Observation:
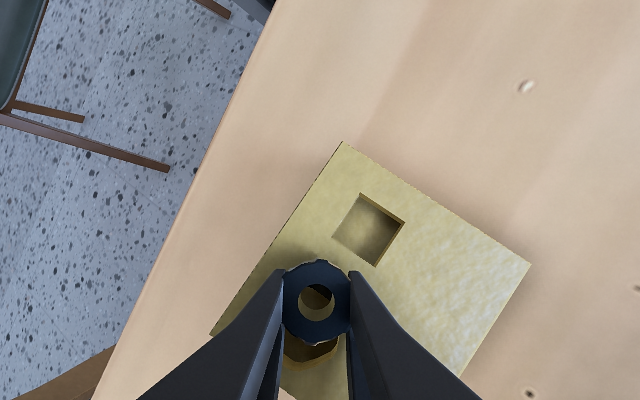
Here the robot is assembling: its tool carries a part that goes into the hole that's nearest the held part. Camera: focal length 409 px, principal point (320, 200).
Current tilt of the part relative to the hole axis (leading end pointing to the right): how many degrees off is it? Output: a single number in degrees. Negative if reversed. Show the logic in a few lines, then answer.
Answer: Leading end at (316, 293)
10 mm back along its center line: (316, 298)
If it were straight, that would be at (313, 297)
The difference has a component of 2.4 px to the right
At about 3.71 px/mm, that's 2.4 / 3.71 = 0.6 mm
Its back end leans asin(0.6 / 10) = 3° that way, so its leading end points to the left
=> -3

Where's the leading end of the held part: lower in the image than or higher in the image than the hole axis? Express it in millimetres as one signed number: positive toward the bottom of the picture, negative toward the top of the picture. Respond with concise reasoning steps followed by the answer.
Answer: Leading end at (316, 293), hole at (301, 328)
Gap along the axis ≈ 2.0 mm
Pushed straight in, it lands at (316, 292)
Its miss has a component of 35.9 px toward the top of the picture
Scale that way ≈ 3.45 px/mm
Offset = 35.9 / 3.45 = 10.4 mm
=> -10.4
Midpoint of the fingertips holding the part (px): (316, 285)
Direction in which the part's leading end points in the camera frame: [-0.01, 0.08, 1.00]
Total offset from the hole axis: 11.4 mm
